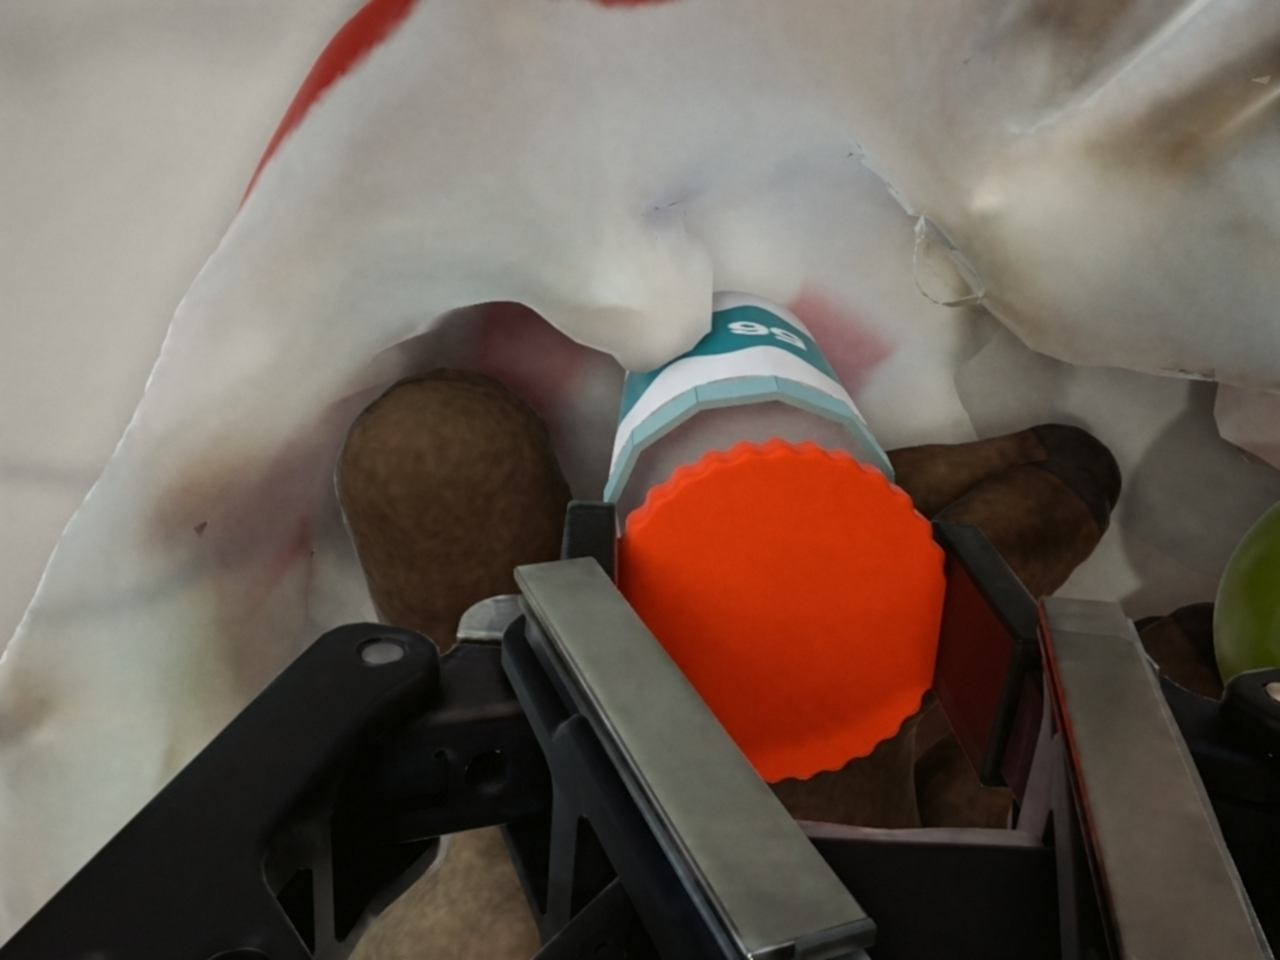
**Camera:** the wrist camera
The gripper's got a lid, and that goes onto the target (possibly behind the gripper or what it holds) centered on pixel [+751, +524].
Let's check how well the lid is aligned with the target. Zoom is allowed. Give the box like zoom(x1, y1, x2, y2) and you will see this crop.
zoom(440, 290, 1110, 960)
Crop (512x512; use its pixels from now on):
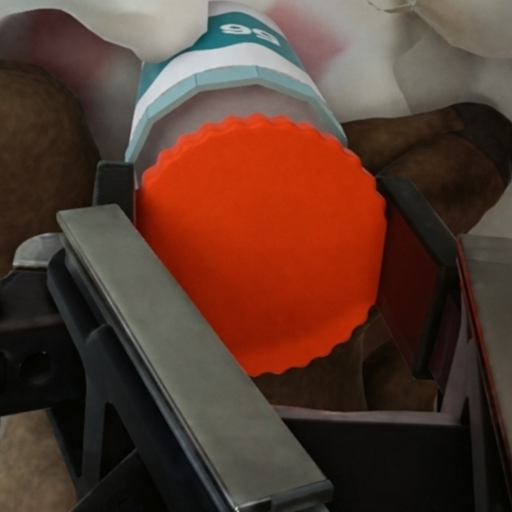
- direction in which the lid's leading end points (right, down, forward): [-0.04, -0.23, 0.97]
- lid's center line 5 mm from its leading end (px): [256, 249]

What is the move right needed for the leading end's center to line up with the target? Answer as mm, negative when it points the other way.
-0.5
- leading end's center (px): [252, 240]
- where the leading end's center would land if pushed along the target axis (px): [247, 212]

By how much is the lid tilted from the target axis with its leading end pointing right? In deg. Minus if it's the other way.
-5

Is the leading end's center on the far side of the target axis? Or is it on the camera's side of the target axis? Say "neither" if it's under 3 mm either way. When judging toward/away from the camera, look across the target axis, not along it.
far side

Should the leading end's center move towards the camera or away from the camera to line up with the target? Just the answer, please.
towards
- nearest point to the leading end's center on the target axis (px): [243, 206]
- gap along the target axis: 9.6 mm

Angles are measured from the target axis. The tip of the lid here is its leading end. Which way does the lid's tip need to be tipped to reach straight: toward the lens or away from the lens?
Toward the lens, by 16°.

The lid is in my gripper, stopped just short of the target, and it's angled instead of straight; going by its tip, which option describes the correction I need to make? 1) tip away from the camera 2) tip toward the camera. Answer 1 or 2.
2
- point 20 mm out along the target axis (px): [249, 238]
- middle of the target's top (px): [237, 179]
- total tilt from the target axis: 17°
